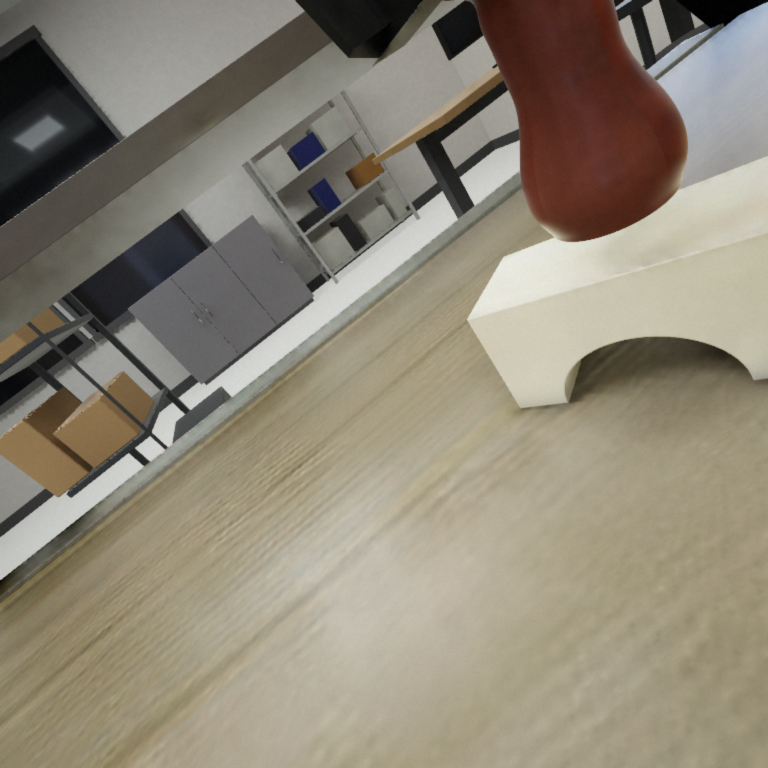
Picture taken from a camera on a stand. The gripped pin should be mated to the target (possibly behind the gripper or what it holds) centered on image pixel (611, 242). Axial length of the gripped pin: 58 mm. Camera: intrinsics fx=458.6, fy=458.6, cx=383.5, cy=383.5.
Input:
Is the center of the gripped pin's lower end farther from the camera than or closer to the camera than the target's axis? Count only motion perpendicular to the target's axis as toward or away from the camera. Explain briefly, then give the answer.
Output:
Lower end at (613, 207), target at (611, 242)
Gap along the axis ≈ 9.6 mm
Pushed straight on, it lands at (631, 252)
Its miss has a component of 17.2 px closer to the camera
Scale that way ≈ 2.04 px/mm
Offset = 17.2 / 2.04 = 8.4 mm
Answer: closer
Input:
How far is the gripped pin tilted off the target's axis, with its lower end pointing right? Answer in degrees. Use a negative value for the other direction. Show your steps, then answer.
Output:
Lower end at (613, 207)
30 mm back along its center line: (551, 31)
If it were straight, that would be at (544, 35)
The difference has a component of 7.3 px right
At about 7.93 px/mm, that's 7.3 / 7.93 = 0.9 mm
Its rear end leans asin(0.9 / 30) = 2° that way, so its lower end points left
Answer: -2
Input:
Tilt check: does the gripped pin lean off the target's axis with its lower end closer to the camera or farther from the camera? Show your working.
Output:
If it were straight, the gripped pin would be seen about 70° from end-on
It's seen about 68° from end-on
Its rear end leans 70 - 68 = 2° closer to the camera, so its lower end points farther from the camera
Answer: farther
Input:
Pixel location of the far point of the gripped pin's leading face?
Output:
(604, 187)
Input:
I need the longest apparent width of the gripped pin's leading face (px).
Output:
145 px
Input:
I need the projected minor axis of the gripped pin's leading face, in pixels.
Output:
48 px
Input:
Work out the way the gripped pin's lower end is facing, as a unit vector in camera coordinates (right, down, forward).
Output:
[0.54, 0.71, 0.45]
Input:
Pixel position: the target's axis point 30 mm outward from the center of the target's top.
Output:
(552, 99)
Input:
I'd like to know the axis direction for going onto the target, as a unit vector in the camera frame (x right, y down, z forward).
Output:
[0.55, 0.73, 0.40]
